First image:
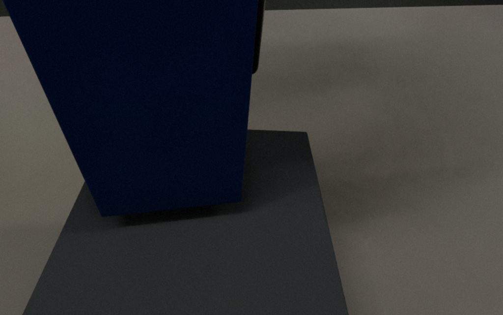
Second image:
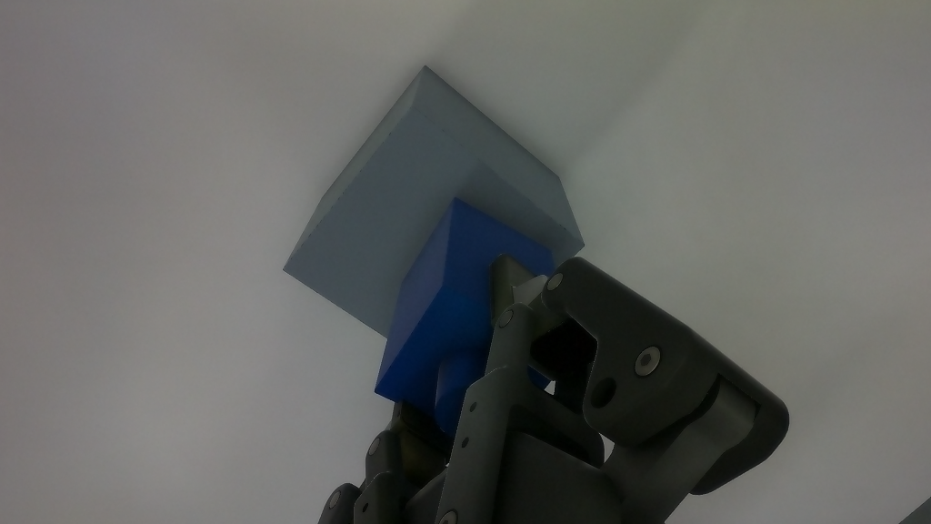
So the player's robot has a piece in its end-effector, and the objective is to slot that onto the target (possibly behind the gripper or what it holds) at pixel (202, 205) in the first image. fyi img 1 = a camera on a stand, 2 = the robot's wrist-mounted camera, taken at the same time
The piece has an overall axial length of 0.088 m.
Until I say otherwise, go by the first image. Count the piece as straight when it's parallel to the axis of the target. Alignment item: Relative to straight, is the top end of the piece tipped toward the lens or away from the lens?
The top end is tipped 1.9° toward the lens.

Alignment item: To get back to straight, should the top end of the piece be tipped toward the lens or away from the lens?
The top end should be tipped 1.9° away from the lens.

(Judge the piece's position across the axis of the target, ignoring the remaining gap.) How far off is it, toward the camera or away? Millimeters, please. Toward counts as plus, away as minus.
-15 mm

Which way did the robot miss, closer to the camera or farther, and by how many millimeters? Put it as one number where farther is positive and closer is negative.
+15 mm

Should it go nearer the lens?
Yes

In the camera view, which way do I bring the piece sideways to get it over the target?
To the right

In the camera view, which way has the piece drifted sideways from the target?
To the left

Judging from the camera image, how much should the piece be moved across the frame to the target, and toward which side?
9 mm toward the right

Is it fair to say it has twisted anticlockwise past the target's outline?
Yes

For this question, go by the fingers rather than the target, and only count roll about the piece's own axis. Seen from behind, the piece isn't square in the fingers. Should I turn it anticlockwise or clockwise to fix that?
clockwise
